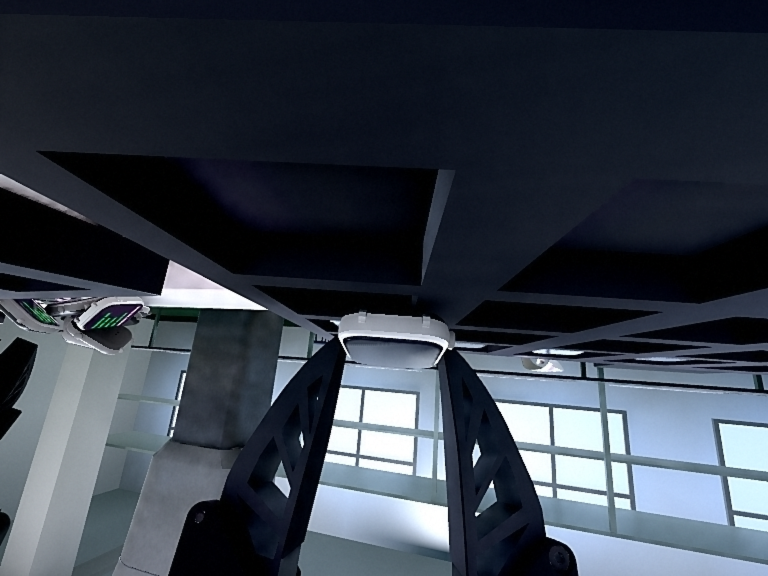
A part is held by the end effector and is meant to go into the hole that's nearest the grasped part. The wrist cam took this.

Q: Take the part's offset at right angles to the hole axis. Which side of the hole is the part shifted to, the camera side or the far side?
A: The camera side, 3.8 mm.
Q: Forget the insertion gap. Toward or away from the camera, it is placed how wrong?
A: Too much toward the camera
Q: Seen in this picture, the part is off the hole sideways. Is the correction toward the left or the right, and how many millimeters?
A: Toward the left, 19.2 mm
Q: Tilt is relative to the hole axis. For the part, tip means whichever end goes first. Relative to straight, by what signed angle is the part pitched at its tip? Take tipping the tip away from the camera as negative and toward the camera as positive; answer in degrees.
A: -10°
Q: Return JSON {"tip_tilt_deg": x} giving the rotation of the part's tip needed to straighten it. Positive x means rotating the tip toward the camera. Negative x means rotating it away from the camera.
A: {"tip_tilt_deg": 10}
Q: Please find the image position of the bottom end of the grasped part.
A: (394, 325)
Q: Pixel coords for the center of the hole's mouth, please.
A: (345, 306)
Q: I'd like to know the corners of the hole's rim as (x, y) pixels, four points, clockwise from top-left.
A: (250, 284), (419, 295), (411, 322), (298, 314)
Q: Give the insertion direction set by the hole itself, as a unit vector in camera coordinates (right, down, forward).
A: [0.08, -0.97, 0.25]
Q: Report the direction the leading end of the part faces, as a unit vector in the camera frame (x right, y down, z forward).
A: [0.08, -0.91, 0.40]
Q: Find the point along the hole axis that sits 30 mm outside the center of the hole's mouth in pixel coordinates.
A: (337, 386)
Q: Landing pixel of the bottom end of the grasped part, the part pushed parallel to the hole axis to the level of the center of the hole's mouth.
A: (395, 309)
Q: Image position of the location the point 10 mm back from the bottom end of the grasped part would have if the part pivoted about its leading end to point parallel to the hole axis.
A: (392, 351)
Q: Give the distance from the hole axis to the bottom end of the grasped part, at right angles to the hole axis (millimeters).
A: 19.6
